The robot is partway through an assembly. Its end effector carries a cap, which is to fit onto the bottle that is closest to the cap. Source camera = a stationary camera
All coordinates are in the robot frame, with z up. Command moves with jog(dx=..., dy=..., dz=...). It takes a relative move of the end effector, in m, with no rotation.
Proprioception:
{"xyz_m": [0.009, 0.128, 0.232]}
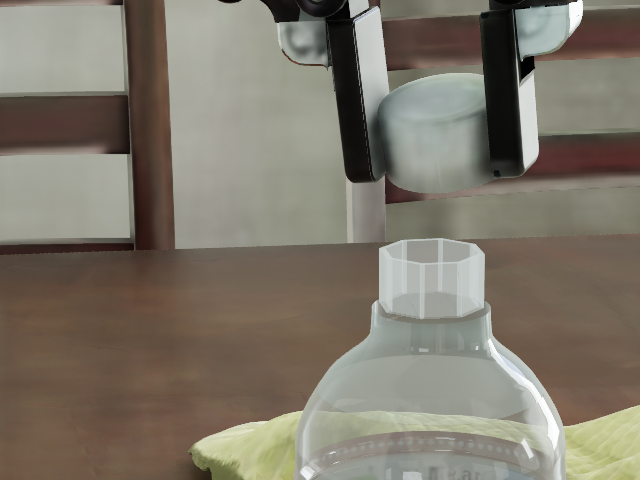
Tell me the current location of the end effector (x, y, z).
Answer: [0.009, 0.128, 0.232]

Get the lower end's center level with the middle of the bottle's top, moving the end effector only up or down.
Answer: jog(dx=0.000, dy=0.000, dz=-0.021)

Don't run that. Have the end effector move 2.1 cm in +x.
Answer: jog(dx=0.021, dy=0.000, dz=0.000)
